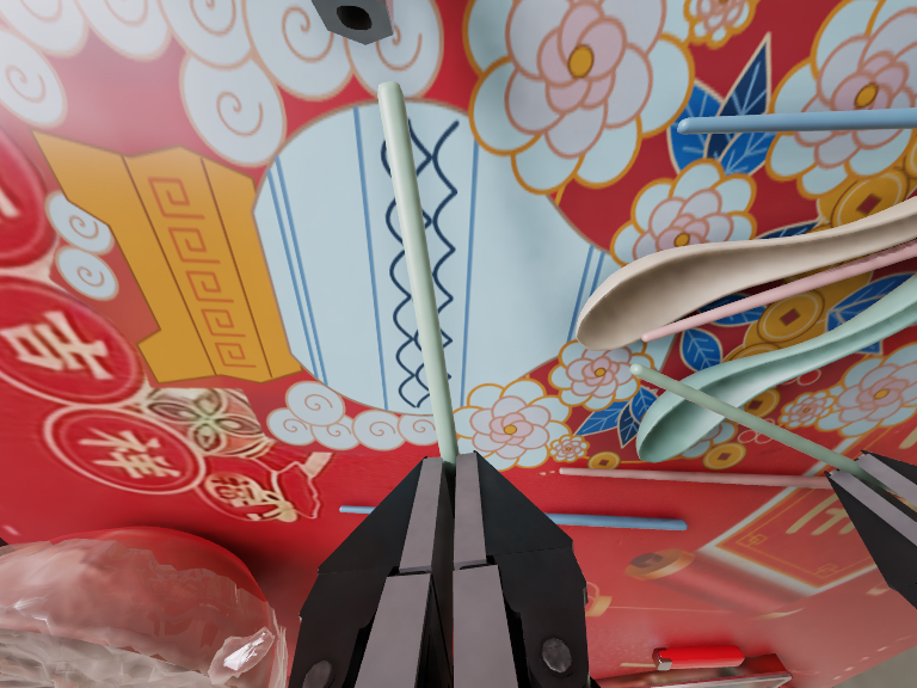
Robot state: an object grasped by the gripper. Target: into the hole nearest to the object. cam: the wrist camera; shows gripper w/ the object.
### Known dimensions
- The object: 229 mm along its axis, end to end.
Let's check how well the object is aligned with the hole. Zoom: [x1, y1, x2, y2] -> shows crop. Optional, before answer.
[280, 0, 590, 310]
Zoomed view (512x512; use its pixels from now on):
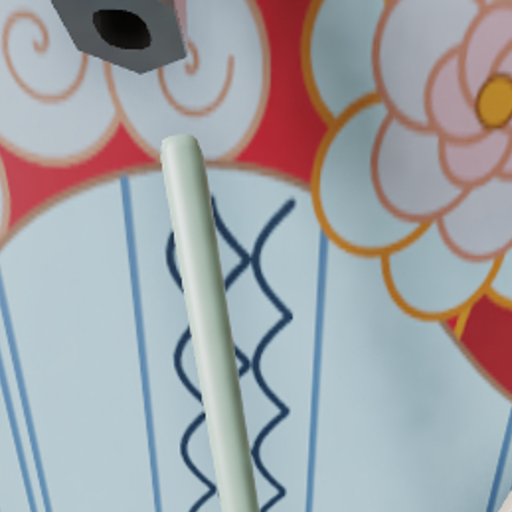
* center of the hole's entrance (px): (122, 30)
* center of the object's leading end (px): (180, 140)
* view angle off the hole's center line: 60.9°
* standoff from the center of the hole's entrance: 12 mm
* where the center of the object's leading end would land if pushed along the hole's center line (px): (177, 36)
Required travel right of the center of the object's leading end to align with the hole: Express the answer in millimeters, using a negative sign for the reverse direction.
-7
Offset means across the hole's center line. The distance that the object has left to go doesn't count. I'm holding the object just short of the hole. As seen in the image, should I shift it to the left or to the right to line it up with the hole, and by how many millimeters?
To the left, 7 mm
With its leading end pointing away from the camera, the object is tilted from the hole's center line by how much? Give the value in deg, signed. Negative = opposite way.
6.8
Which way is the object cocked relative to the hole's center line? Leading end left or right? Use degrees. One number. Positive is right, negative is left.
-8.8
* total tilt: 11.1°
